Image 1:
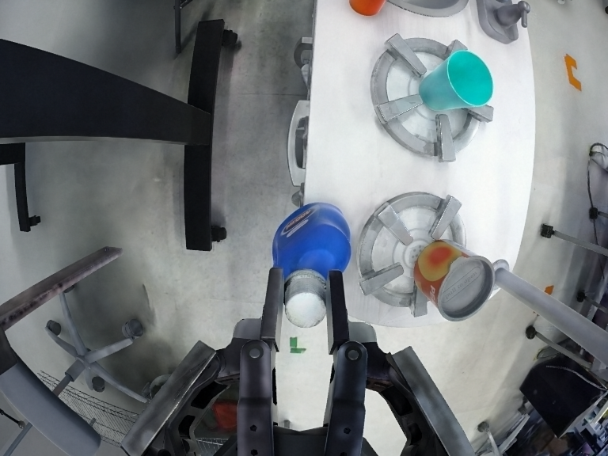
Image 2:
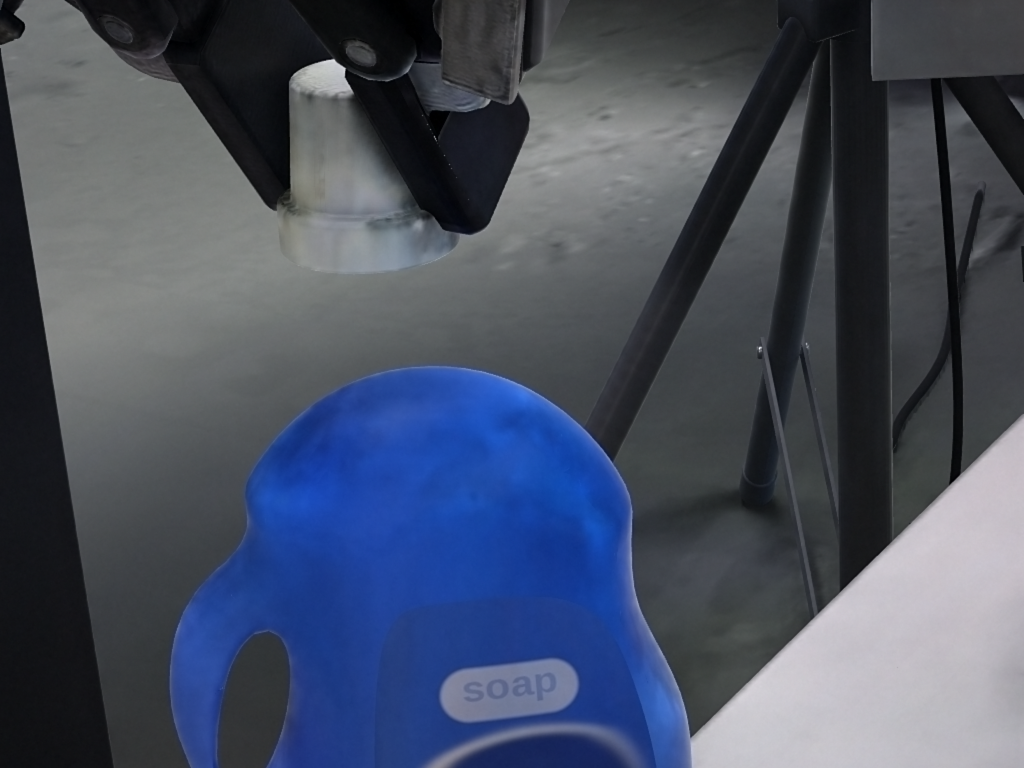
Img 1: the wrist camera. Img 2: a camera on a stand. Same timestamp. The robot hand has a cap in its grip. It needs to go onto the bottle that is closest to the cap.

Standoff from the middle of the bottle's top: 20.5 mm
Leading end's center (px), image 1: (305, 290)
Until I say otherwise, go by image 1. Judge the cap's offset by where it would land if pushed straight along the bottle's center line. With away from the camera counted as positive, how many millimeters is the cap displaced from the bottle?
-0.7 mm
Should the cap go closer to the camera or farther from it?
Farther
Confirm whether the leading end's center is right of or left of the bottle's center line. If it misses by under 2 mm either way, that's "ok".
Left
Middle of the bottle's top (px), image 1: (312, 275)
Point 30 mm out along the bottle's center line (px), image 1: (315, 298)
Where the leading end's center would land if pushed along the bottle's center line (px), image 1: (304, 274)
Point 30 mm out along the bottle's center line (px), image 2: (394, 187)
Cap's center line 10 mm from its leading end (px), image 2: (365, 176)
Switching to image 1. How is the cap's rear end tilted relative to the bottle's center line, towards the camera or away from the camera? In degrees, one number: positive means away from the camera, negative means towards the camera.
-4
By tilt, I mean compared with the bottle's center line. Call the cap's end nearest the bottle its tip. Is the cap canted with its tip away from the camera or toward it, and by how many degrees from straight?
Tip away from the camera, 4°
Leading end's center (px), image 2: (370, 244)
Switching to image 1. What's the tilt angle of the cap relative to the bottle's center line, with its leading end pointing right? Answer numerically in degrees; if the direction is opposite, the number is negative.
1
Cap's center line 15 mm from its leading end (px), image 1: (305, 302)
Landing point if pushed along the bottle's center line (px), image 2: (382, 375)
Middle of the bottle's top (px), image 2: (411, 382)
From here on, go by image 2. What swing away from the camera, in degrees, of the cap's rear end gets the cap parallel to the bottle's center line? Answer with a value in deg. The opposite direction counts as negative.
-4
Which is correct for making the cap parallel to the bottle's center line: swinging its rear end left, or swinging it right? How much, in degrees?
1° left
